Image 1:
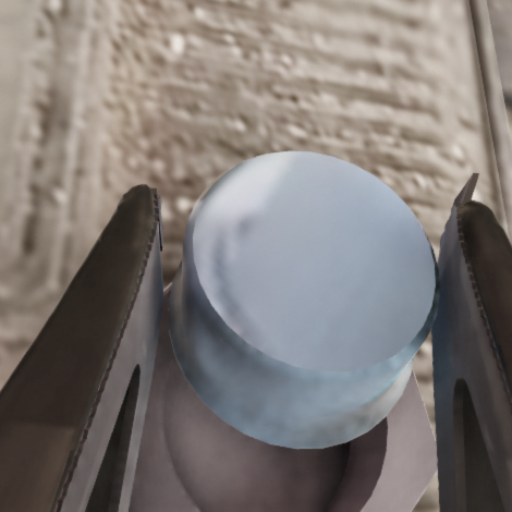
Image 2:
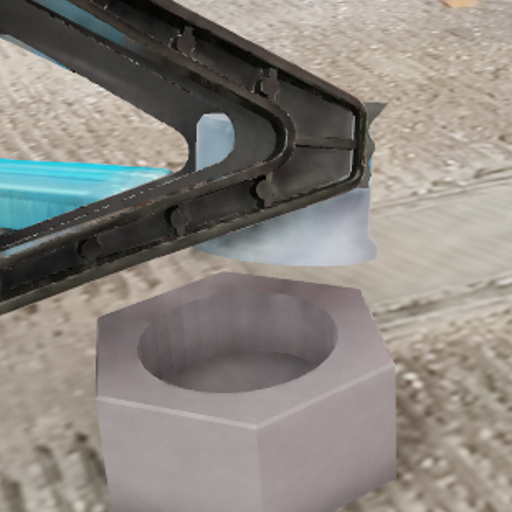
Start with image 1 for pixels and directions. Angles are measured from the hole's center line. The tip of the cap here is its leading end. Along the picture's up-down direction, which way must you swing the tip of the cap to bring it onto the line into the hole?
Upward
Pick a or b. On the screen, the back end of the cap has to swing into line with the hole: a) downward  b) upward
a
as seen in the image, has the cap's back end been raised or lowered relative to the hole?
it's been raised.
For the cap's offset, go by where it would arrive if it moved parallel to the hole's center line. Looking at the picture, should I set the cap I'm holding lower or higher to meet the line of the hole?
lower
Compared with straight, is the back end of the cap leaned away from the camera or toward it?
Toward the camera
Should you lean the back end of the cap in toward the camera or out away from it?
away
